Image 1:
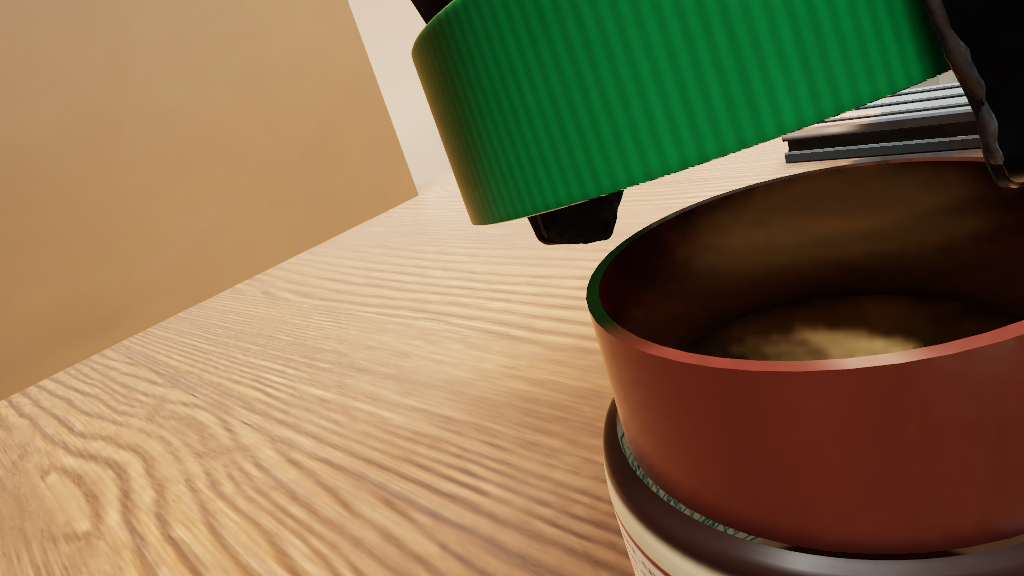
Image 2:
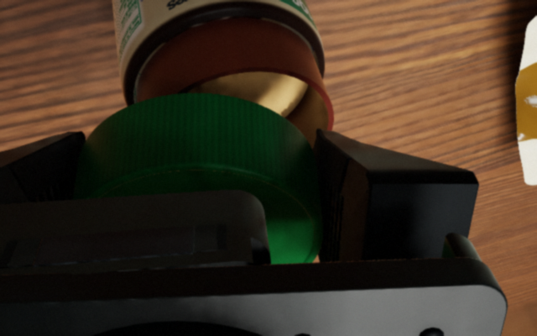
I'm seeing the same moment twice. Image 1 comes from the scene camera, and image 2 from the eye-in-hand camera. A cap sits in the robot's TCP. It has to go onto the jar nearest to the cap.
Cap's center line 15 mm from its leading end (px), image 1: [674, 23]
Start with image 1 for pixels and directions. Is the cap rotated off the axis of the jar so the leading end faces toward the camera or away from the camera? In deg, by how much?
Toward, 8 deg
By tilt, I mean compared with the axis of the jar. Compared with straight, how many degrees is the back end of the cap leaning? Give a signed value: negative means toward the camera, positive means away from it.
+8°
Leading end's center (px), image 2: [199, 178]
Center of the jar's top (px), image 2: [241, 138]
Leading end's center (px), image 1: [708, 134]
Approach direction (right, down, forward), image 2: [-0.22, -0.78, 0.58]
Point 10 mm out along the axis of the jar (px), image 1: [810, 160]
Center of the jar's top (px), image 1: [822, 239]
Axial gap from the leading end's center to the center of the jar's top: 13.6 mm
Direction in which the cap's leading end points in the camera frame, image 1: [0.35, 0.92, 0.18]
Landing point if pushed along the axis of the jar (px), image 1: [727, 228]
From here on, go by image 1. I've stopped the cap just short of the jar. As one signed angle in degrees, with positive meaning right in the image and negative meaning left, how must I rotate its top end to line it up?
6°
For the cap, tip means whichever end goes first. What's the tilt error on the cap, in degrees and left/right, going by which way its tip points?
6° right
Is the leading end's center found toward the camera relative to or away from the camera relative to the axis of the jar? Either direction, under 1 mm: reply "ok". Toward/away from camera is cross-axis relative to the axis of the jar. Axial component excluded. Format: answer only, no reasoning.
Away
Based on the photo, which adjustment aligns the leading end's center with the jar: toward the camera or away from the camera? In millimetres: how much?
Toward, 10.1 mm
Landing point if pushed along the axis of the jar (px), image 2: [192, 142]
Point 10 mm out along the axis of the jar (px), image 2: [247, 163]
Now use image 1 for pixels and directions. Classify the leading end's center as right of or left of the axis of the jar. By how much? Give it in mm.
Left, 11.2 mm
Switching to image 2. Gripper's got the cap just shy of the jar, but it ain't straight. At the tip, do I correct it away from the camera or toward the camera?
Toward
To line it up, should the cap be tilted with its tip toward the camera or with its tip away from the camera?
Tilt it 4° with its tip toward the camera.
